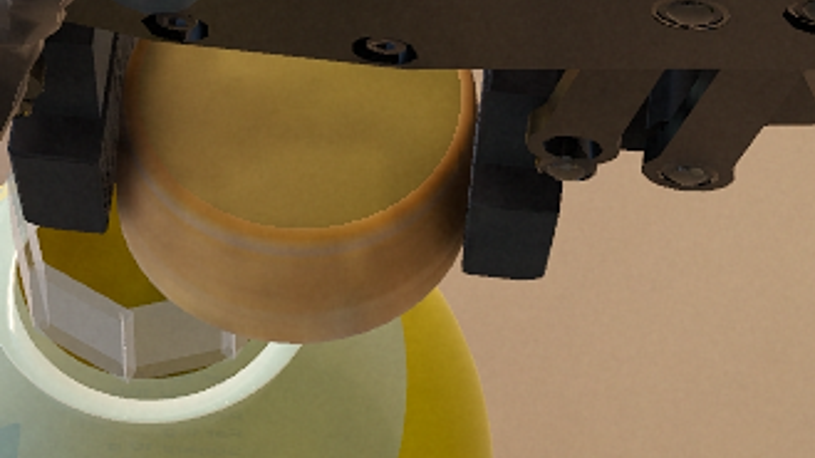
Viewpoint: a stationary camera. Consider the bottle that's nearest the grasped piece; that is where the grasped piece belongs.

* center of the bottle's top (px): (151, 194)
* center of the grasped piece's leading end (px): (295, 192)
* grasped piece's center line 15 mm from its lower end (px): (300, 100)
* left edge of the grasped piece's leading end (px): (115, 192)
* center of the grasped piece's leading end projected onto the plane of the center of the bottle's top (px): (294, 235)
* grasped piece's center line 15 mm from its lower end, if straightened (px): (298, 112)

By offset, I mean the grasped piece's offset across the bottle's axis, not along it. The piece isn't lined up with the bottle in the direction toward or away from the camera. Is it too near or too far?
Too near

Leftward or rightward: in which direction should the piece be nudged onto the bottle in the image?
Leftward

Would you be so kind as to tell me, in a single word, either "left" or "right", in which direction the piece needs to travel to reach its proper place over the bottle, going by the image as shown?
left

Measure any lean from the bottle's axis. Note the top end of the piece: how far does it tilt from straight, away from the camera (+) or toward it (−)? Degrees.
5°

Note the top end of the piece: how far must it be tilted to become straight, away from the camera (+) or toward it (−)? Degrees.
-5°
